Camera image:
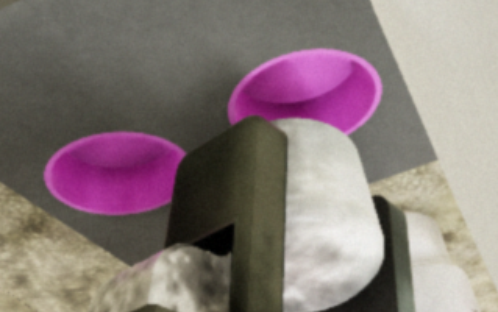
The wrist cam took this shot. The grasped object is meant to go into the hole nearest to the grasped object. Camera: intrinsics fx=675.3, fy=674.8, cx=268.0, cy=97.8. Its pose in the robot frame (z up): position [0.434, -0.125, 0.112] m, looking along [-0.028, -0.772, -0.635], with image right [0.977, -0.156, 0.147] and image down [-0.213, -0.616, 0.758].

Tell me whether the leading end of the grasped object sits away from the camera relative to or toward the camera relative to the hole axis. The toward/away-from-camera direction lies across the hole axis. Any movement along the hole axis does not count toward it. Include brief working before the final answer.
Leading end at (285, 174), hole at (305, 104)
Gap along the axis ≈ 20.0 mm
Pushed straight in, it lands at (270, 95)
Its miss has a component of 15.8 px toward the camera
Scale that way ≈ 2.97 px/mm
Offset = 15.8 / 2.97 = 5.3 mm
Answer: toward

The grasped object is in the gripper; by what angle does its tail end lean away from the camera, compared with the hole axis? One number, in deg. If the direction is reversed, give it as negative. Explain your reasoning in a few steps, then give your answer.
If it were straight, the grasped object would be seen about 57° from end-on
It's seen about 46° from end-on
Its tail end leans 57 - 46 = 11° toward the camera, so its leading end points away from the camera
Answer: -11

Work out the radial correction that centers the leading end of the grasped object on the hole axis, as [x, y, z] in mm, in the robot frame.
[6.9, -5.3, 0.0]

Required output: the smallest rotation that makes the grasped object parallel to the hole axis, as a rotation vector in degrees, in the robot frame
[11, 0, 0]

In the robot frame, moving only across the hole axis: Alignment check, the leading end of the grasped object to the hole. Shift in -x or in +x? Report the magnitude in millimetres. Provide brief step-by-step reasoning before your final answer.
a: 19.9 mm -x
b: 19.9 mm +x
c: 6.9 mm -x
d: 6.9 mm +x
Move right ≈ 6.9 mm, along [1.00, 0.00, 0.00]
Move away from the camera ≈ 5.3 mm, along [0.00, -1.00, 0.00]
x: 6.9 × 1.0 + 5.3 × 0.0 = 6.9 mm
Answer: d

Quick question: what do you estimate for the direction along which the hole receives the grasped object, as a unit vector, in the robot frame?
[0.00, 0.00, -1.00]

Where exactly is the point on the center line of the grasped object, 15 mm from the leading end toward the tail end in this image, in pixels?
(296, 237)

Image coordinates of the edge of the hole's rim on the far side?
(312, 144)

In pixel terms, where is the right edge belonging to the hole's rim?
(375, 88)

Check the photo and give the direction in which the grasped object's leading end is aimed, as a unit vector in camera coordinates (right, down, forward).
[-0.11, -0.63, 0.77]

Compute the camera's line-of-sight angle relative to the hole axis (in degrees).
52

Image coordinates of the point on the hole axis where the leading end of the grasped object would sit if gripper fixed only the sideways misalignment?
(323, 181)

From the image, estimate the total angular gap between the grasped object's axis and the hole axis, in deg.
11
